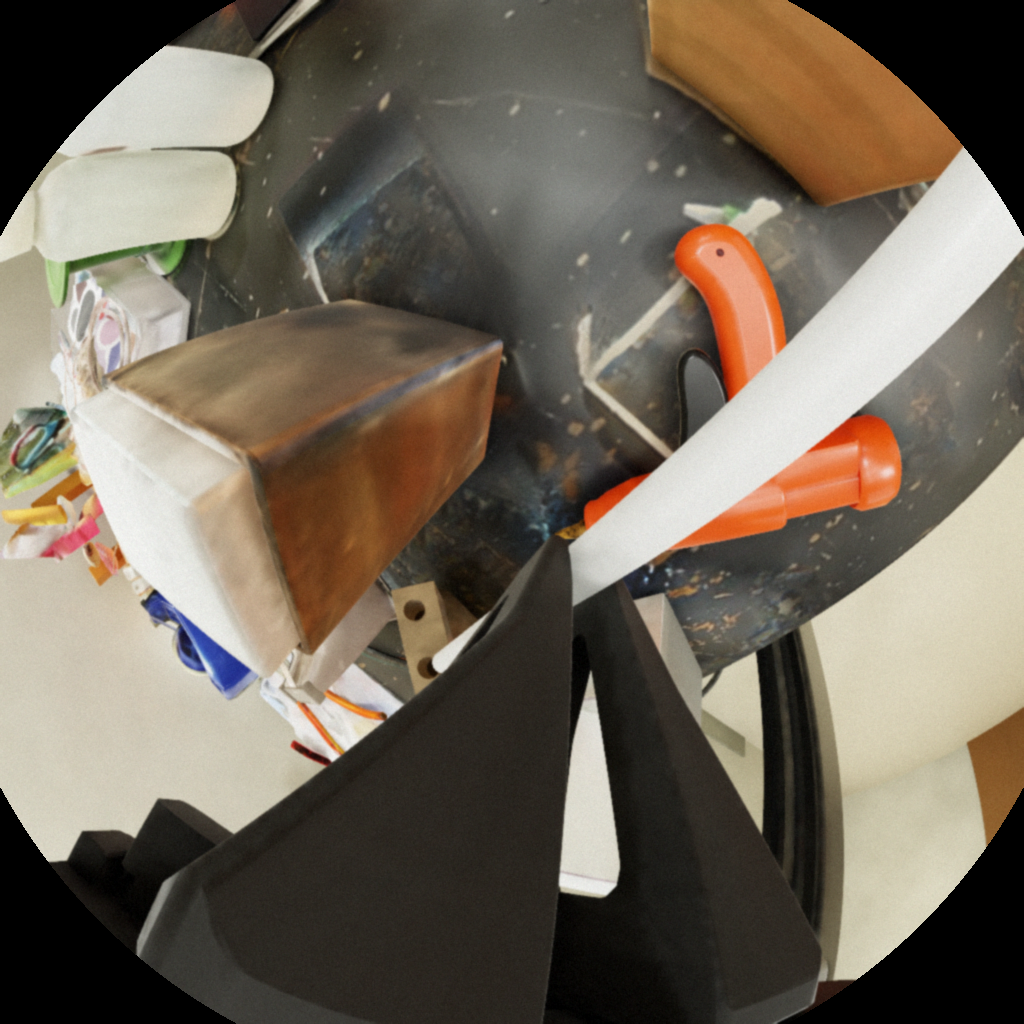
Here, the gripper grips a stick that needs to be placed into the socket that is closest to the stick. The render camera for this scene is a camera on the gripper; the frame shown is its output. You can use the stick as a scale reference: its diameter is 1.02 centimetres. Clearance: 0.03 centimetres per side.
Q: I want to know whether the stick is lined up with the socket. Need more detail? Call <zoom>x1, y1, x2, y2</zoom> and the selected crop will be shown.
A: <zoom>390, 610, 490, 710</zoom>
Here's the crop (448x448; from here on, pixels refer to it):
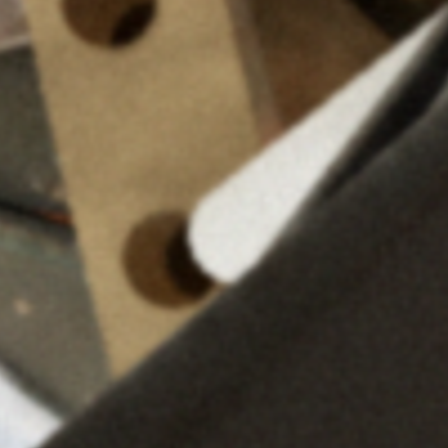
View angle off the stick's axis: 15 degrees
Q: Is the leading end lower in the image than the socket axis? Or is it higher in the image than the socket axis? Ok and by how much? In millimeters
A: Higher, 2.9 mm
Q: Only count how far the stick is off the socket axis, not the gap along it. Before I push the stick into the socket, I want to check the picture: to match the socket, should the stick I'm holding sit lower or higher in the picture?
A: lower
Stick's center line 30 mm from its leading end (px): (307, 191)
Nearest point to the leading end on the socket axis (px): (160, 259)
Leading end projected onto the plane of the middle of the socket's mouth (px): (244, 237)
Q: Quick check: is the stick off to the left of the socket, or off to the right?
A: It's off to the right.
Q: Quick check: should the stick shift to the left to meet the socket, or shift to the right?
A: It should shift to the left.
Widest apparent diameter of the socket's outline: 102 px
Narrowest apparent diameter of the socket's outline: 96 px
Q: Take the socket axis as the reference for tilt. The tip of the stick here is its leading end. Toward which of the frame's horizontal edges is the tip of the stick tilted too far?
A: Toward the bottom edge
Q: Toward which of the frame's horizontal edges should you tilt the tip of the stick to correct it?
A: Toward the top edge
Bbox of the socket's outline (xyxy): [122, 211, 221, 308]
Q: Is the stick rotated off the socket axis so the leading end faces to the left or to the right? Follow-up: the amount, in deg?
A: Left, 17 degrees
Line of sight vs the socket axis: 7 degrees
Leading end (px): (236, 236)
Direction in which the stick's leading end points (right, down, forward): [-0.37, 0.47, 0.80]
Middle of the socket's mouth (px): (171, 259)
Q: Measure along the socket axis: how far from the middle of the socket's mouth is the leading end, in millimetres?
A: Can't tell exactly from nearly end-on: about 0 to 15 mm. A look from the side would settle it.
